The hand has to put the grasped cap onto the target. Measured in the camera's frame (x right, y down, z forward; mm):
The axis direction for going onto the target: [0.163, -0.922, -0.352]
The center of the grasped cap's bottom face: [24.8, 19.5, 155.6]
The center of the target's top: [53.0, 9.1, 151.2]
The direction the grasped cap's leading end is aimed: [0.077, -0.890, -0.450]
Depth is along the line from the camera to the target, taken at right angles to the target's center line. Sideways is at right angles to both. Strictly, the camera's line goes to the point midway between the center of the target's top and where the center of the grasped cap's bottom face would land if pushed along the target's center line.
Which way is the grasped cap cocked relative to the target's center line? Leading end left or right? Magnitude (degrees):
Left, 3 deg

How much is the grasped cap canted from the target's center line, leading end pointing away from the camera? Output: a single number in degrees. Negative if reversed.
-7

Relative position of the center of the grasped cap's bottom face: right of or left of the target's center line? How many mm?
Left, 25 mm
